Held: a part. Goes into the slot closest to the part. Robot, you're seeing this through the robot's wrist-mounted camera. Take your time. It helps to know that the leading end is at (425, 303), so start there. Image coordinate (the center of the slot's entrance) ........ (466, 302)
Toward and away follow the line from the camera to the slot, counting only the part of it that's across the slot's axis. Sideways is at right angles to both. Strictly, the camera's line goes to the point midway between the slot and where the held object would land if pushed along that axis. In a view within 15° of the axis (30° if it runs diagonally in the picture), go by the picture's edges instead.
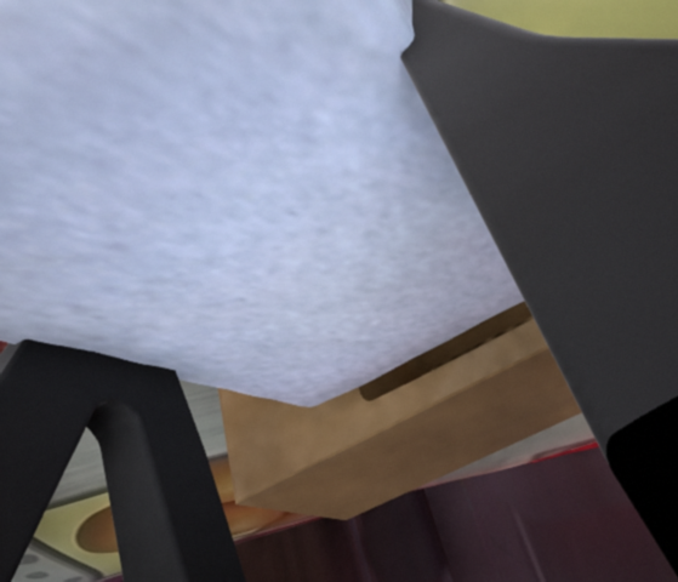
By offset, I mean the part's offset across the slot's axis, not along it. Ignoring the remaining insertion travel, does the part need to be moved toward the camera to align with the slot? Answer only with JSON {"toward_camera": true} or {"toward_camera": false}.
{"toward_camera": false}

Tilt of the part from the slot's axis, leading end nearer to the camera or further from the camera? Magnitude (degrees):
9 degrees further

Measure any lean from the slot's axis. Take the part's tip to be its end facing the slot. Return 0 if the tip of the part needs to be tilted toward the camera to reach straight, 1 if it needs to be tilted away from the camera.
0

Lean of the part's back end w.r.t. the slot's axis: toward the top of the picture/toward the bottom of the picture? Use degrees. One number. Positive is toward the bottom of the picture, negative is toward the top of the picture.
+1

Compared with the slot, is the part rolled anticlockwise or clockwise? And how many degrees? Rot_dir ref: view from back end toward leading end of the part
0 degrees

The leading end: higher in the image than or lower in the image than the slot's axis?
lower

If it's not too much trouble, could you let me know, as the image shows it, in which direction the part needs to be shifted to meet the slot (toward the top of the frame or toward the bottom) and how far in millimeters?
Toward the top of the frame, 4.1 mm
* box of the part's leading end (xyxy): [286, 185, 592, 413]
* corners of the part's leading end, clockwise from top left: (286, 327), (546, 185), (592, 274), (312, 413)
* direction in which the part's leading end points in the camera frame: [0.43, 0.24, 0.87]
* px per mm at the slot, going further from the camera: 4.6
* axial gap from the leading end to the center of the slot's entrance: 16.0 mm
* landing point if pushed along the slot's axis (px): (469, 331)
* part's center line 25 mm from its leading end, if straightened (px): (335, 245)
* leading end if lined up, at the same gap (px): (423, 272)
